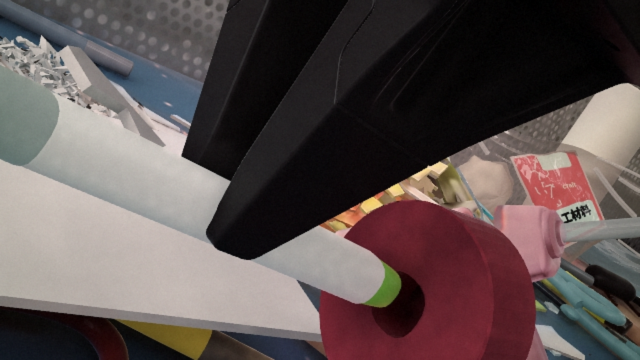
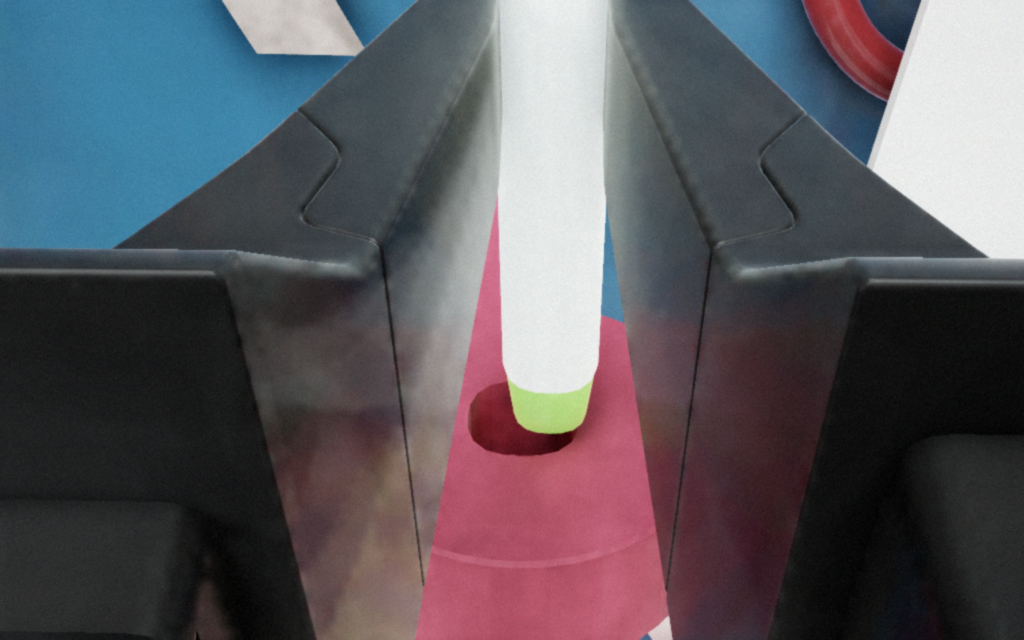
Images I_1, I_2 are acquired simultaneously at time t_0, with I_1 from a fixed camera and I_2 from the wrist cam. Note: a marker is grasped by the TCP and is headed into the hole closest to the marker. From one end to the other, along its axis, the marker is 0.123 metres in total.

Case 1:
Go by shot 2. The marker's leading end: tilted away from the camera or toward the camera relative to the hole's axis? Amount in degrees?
Away, 9°
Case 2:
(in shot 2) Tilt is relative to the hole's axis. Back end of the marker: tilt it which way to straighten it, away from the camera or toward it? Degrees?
Away from the camera, 9°
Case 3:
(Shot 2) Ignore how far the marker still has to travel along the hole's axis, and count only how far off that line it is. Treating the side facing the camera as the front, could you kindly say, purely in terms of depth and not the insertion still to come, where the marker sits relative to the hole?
In front of it
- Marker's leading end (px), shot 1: [385, 287]
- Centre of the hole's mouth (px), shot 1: [397, 304]
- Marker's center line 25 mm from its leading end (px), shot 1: [322, 258]
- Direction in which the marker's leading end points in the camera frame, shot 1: [0.59, 0.34, 0.74]
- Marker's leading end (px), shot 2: [549, 409]
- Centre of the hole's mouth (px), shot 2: [523, 417]
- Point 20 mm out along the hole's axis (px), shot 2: [521, 292]
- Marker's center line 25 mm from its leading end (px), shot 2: [551, 267]
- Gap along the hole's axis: 3 mm
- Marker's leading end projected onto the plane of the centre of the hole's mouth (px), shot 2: [549, 427]
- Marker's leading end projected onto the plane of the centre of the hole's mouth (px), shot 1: [392, 288]
